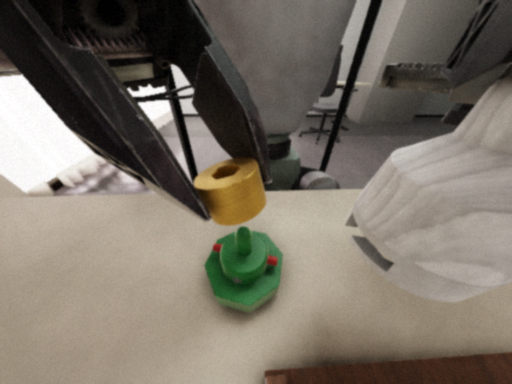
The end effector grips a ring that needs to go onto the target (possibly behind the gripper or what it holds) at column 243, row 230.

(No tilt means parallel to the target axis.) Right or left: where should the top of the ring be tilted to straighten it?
right
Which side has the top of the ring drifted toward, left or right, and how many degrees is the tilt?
Left, 14°
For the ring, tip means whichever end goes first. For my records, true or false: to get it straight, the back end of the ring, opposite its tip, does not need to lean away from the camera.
True
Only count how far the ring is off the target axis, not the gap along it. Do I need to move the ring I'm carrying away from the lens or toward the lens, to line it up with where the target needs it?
I need to move it toward the lens.
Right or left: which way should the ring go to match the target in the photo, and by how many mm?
Right, 1 mm
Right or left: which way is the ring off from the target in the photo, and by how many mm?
Left, 1 mm
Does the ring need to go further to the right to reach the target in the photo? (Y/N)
Y
